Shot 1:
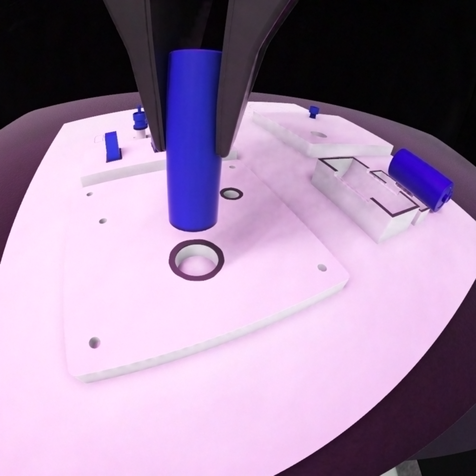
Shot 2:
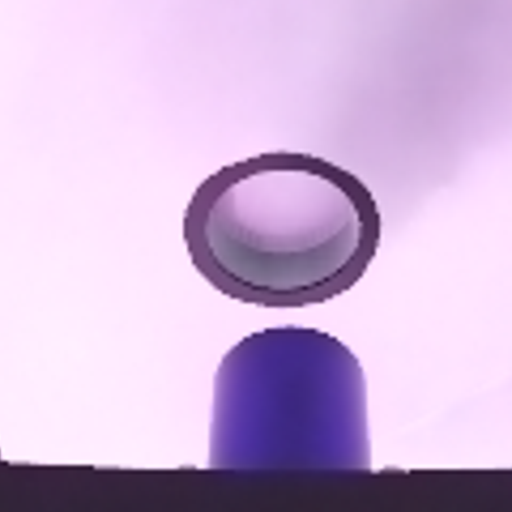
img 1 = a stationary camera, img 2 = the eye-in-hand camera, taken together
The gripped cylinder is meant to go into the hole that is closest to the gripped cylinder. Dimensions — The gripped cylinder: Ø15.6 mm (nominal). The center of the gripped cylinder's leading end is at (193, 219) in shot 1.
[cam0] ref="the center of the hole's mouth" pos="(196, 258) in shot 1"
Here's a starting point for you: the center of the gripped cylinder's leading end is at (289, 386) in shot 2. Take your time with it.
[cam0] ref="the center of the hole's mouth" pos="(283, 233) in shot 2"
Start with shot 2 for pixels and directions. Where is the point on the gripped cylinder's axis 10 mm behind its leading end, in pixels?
(289, 440)
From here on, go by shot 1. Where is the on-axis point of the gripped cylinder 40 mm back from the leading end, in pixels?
(197, 86)
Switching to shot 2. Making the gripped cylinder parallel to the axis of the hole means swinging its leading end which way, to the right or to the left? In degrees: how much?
Left, 0.7°
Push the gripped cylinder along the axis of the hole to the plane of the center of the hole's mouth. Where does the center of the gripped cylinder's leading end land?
(286, 258)
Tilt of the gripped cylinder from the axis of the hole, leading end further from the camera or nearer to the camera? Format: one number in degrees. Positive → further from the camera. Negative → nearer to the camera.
7.1
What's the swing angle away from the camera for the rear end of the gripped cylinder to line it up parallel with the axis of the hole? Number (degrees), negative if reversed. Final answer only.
7.1
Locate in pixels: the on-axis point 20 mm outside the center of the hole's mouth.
(285, 343)
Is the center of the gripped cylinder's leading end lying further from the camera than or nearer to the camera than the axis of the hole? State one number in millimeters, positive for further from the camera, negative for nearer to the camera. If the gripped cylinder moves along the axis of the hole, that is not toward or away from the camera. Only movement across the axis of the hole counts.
3.6
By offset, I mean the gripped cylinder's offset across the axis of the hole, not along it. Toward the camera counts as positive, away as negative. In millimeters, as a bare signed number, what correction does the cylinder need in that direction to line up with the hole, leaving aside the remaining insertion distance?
3.6
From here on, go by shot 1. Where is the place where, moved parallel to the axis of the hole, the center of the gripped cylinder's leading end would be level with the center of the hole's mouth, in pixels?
(195, 265)
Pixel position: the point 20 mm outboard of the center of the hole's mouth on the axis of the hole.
(195, 218)
